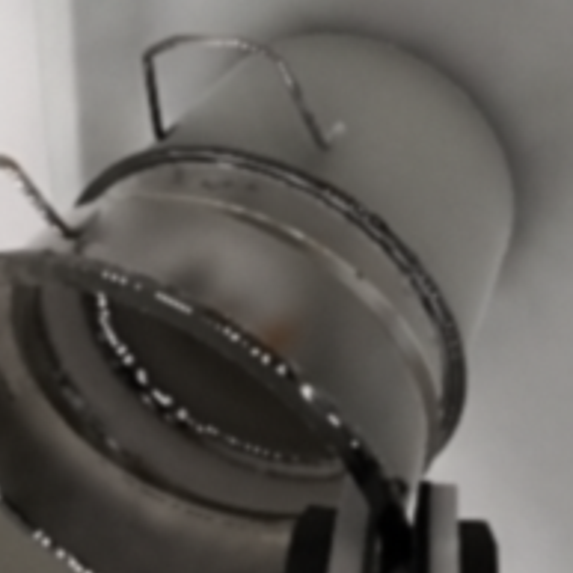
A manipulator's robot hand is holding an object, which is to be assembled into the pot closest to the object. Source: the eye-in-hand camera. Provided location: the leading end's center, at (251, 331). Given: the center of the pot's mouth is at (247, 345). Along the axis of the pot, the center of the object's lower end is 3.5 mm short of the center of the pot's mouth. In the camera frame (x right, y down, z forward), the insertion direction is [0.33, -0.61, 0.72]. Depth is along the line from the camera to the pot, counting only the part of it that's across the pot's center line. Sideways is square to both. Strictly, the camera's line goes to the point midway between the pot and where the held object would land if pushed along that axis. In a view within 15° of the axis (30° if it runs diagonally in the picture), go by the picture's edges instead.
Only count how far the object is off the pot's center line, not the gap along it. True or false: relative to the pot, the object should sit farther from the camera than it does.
True

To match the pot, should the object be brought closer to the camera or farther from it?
Farther

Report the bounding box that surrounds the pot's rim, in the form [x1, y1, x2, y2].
[72, 162, 449, 487]

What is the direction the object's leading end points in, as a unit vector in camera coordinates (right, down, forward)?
[0.34, -0.61, 0.72]

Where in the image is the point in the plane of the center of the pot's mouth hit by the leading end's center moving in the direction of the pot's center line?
(258, 321)

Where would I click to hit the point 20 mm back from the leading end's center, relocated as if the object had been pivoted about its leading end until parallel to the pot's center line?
(210, 397)
